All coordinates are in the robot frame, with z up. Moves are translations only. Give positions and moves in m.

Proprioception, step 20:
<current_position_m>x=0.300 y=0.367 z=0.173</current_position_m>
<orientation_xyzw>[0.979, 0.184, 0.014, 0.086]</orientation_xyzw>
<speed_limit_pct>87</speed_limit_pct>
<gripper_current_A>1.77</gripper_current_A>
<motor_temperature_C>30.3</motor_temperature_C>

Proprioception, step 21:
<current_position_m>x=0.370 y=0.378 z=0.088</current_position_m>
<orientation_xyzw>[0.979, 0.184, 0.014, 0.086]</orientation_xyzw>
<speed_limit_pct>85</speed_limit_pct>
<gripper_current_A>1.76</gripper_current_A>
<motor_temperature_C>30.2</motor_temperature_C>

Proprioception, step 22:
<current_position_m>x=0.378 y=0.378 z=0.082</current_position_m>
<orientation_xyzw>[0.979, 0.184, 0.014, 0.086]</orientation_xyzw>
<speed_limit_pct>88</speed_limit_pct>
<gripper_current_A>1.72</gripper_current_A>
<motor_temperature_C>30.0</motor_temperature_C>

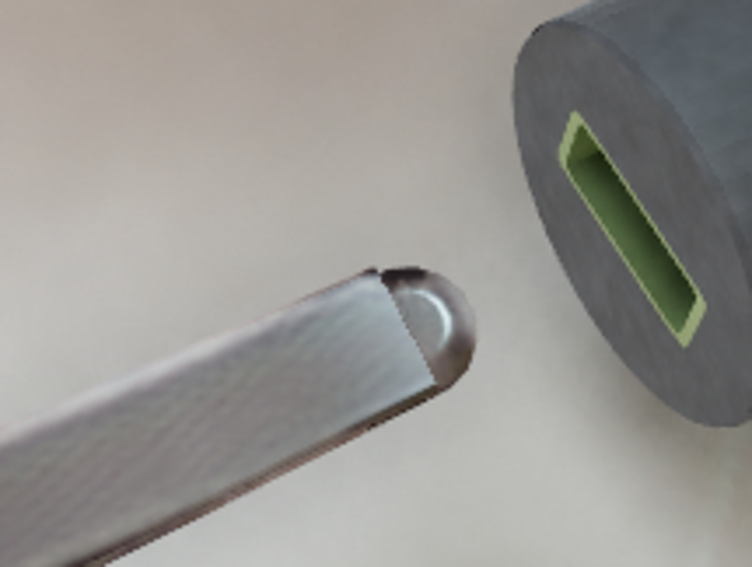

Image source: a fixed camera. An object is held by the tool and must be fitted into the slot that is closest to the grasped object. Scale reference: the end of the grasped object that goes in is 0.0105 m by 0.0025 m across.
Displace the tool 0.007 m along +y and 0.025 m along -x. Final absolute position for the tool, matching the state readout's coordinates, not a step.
x=0.353 y=0.385 z=0.082

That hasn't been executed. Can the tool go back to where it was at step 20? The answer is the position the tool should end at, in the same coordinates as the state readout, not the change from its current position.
x=0.300 y=0.367 z=0.173
